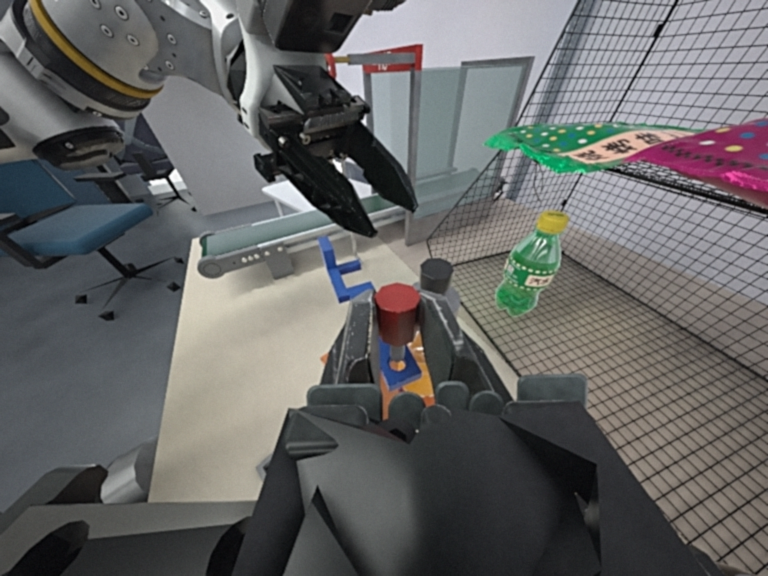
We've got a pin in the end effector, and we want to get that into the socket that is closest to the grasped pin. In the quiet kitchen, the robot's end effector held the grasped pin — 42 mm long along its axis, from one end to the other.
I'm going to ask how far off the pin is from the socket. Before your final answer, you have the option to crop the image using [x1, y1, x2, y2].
[340, 290, 440, 390]
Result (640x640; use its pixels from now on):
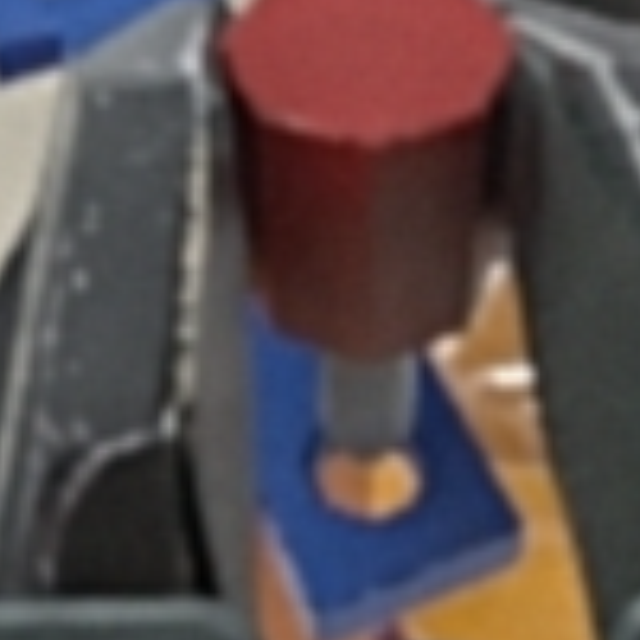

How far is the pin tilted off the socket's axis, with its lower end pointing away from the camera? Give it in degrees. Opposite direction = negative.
-5

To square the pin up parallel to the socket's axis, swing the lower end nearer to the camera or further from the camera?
Further
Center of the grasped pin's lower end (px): (366, 444)
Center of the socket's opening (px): (368, 459)
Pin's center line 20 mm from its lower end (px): (367, 276)
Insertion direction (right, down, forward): [0.03, 0.73, 0.68]
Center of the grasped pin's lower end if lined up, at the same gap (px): (368, 443)
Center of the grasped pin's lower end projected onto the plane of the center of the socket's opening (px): (365, 461)
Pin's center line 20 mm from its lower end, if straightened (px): (367, 295)
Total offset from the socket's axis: 0.0 cm
